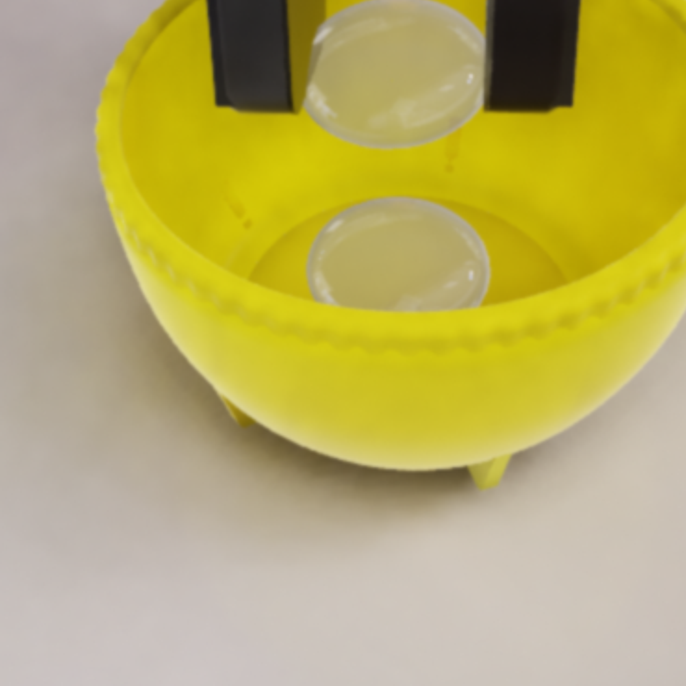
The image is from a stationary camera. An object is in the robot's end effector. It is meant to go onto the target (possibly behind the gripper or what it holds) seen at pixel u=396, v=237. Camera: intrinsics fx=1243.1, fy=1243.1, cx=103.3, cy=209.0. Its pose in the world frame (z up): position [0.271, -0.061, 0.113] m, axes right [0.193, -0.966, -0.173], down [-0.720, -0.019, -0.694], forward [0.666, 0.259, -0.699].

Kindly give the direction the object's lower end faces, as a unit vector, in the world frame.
[-0.02, 0.00, -1.00]
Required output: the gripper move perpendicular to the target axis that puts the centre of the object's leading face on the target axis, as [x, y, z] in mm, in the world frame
[-1.6, -0.3, 0.0]
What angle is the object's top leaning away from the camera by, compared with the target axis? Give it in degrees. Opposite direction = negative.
1
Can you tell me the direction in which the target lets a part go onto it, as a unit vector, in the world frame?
[0.00, 0.00, -1.00]
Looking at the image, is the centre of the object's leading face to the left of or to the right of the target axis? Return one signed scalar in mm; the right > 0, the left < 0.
-0.2
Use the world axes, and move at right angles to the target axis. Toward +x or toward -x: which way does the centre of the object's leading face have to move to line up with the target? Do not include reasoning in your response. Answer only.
-x
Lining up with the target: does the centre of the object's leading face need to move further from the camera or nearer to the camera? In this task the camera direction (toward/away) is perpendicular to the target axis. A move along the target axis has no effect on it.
nearer
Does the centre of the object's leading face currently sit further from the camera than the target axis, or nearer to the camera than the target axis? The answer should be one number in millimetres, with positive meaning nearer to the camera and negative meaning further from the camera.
-1.6
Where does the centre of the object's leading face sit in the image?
[392, 91]
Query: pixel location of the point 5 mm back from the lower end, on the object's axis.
[391, 50]
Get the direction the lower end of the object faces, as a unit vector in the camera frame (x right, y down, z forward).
[0.17, 0.71, 0.68]
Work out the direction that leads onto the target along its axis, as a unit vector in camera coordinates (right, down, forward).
[0.17, 0.69, 0.70]
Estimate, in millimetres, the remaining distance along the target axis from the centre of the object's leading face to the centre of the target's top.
19.5 mm
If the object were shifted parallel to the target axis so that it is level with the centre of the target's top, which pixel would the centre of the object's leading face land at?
[394, 226]
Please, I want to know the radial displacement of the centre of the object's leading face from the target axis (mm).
1.7 mm
